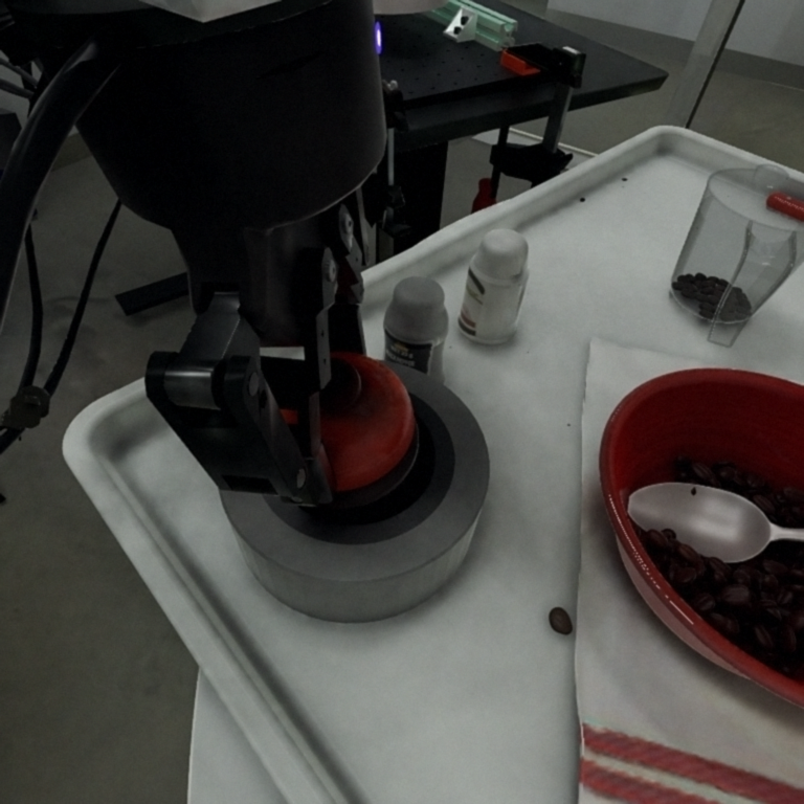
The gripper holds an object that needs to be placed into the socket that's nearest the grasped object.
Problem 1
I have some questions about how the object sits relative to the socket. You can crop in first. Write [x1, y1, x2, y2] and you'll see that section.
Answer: [190, 330, 530, 670]
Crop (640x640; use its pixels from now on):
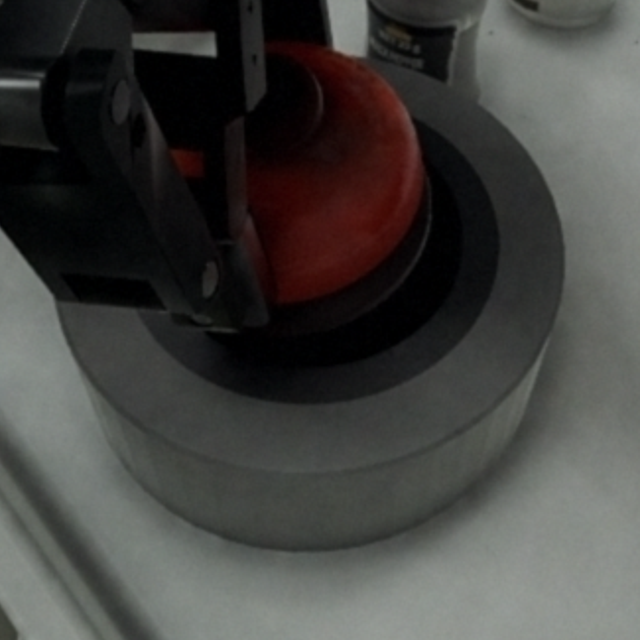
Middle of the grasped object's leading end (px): (285, 208)
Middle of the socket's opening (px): (313, 230)
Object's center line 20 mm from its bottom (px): (278, 158)
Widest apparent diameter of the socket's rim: 303 px
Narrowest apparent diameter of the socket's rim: 248 px
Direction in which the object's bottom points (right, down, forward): [-0.01, 0.64, 0.77]
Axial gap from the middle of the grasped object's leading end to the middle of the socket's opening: 3.6 mm
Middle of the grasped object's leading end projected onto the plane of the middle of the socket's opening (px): (285, 217)
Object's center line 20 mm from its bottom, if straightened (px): (282, 157)
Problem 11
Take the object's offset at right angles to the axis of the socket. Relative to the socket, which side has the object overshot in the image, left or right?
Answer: Left
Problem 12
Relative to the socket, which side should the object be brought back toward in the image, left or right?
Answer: Right
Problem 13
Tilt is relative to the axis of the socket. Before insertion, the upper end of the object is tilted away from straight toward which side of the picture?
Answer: Left
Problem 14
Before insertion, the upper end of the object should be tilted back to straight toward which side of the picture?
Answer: Right
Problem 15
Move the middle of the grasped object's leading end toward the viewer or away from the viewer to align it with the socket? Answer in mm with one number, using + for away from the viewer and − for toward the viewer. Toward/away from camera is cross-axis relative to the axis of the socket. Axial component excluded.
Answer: -4.4
